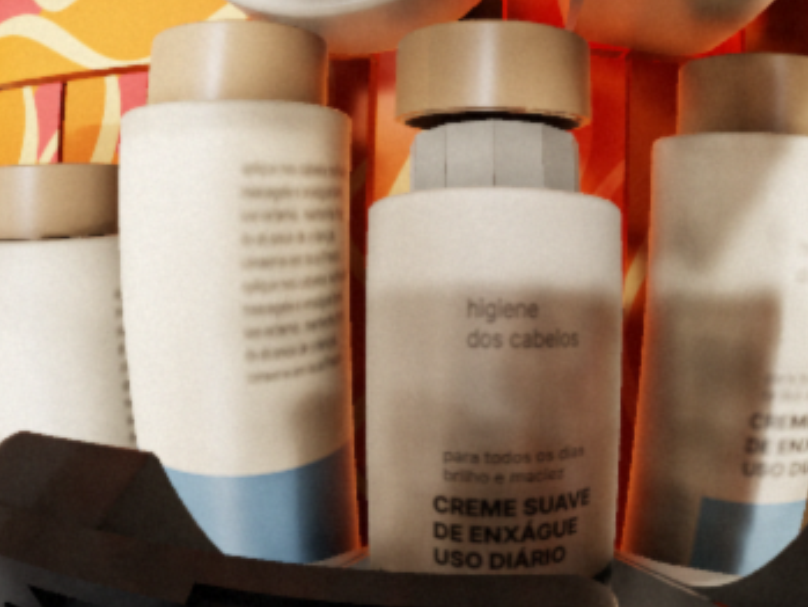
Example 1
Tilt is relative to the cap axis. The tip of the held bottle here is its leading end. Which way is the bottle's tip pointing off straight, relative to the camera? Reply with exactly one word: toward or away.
away
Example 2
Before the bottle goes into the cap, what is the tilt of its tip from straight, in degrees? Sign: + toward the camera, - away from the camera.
-10°
